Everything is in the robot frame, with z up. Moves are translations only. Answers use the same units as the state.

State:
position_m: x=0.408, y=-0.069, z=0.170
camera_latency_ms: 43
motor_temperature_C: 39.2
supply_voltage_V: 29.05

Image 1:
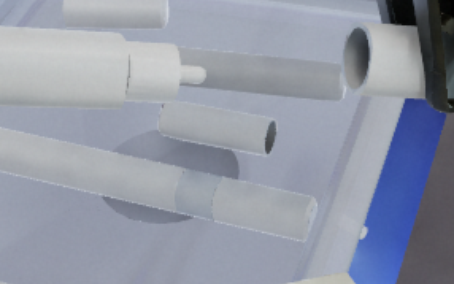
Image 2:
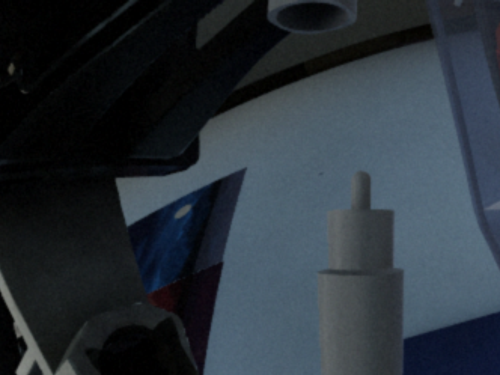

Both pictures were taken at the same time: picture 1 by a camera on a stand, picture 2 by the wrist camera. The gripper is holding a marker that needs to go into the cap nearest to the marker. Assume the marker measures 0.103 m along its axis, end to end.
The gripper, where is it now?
x=0.408, y=-0.069, z=0.170

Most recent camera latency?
43 ms
